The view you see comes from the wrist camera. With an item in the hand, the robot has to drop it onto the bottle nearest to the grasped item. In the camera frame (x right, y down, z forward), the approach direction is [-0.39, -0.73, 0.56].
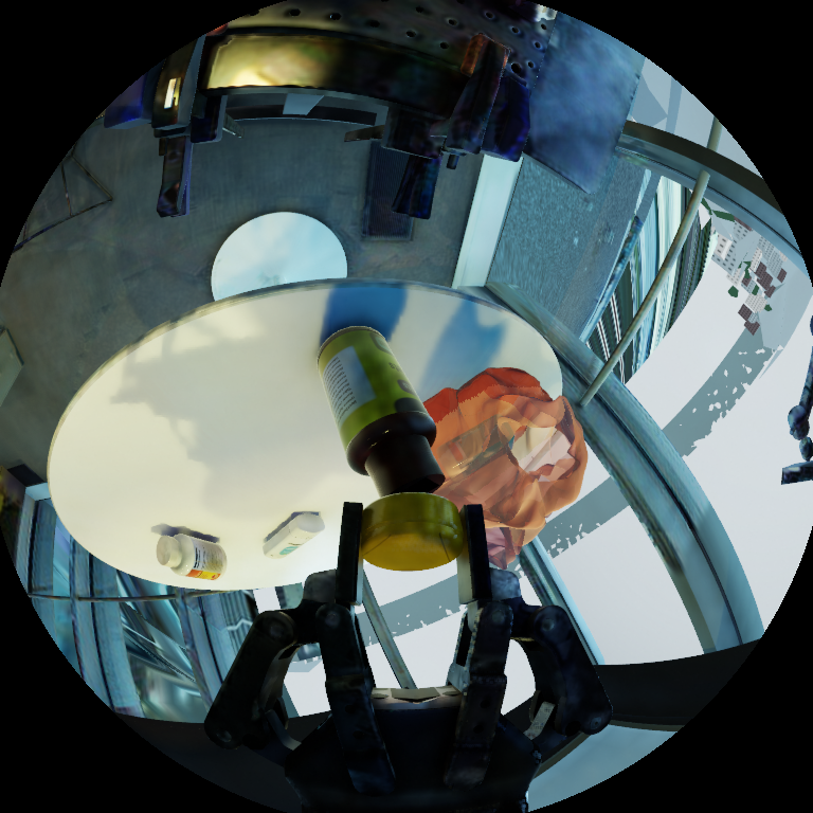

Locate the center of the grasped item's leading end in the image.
(410, 519)
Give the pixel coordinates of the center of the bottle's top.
(414, 492)
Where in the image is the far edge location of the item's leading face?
(416, 540)
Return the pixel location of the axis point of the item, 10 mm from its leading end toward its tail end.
(411, 541)
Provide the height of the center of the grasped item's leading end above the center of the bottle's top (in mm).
15.3
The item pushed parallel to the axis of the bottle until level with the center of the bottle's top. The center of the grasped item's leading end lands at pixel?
(395, 488)
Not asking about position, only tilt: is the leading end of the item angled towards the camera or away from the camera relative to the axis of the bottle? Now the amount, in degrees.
18° away
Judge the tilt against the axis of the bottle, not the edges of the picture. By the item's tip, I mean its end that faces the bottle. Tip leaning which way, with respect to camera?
Away from the camera.
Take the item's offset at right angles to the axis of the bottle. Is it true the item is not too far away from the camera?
Yes
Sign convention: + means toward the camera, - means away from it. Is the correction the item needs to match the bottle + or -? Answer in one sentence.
The correction is -.
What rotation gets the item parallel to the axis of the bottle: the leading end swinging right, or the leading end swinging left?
left
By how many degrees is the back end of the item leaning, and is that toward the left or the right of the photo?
18°, toward the left.
